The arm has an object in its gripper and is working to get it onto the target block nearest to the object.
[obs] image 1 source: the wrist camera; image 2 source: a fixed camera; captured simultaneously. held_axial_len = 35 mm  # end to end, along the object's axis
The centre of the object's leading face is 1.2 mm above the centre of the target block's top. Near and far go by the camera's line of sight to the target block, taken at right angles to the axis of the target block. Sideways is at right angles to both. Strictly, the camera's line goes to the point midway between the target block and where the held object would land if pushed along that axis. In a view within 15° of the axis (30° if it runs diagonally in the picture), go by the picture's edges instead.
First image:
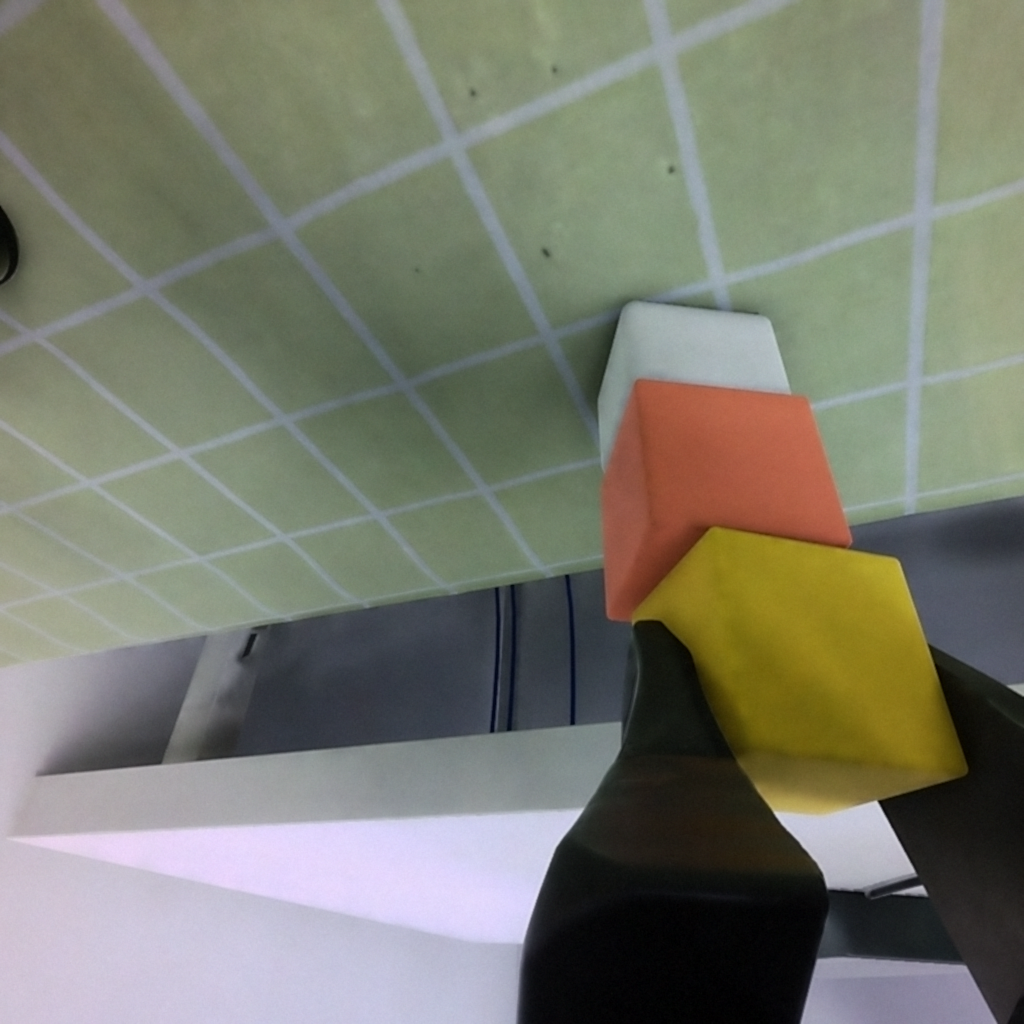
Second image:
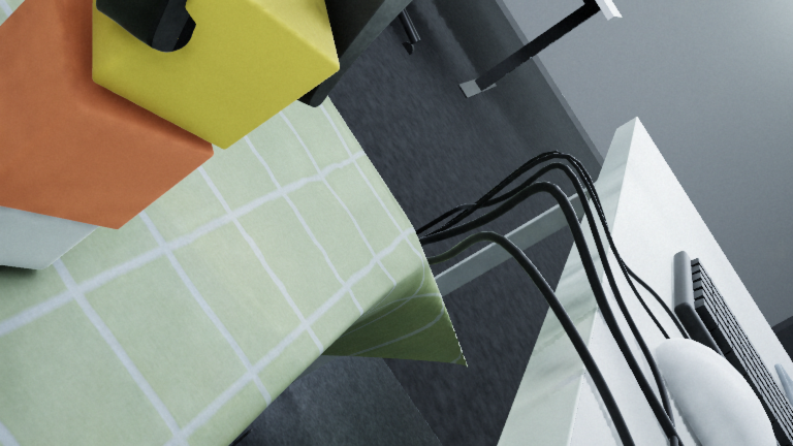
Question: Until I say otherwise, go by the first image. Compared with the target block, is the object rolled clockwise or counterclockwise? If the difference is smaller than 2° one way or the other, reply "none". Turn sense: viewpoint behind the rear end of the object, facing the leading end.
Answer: Clockwise

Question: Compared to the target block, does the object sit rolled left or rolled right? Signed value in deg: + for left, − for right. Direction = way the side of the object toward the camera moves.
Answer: -9

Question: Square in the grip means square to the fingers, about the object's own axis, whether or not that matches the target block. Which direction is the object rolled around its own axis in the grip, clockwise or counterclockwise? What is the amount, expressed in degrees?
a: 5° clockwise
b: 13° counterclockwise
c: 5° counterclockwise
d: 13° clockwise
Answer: d

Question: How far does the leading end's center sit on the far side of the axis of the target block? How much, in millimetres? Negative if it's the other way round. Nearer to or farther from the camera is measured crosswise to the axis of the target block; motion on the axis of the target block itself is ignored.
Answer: -0.4

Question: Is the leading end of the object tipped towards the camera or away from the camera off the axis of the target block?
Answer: Towards

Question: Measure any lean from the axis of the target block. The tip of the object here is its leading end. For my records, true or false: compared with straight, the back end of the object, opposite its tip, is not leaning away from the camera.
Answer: False

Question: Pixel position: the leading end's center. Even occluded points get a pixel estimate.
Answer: (753, 586)

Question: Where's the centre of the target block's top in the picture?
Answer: (718, 586)

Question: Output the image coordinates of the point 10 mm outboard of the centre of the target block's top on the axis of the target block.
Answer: (725, 635)

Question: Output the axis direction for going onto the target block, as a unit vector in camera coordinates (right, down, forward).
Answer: [0.05, -0.80, 0.60]

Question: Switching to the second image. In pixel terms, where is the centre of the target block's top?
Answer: (138, 66)

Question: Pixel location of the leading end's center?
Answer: (159, 62)

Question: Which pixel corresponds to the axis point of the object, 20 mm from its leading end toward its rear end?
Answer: (222, 10)

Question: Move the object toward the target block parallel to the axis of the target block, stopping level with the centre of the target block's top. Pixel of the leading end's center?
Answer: (156, 65)

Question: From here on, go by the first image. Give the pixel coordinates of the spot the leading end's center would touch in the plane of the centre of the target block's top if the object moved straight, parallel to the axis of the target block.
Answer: (752, 581)
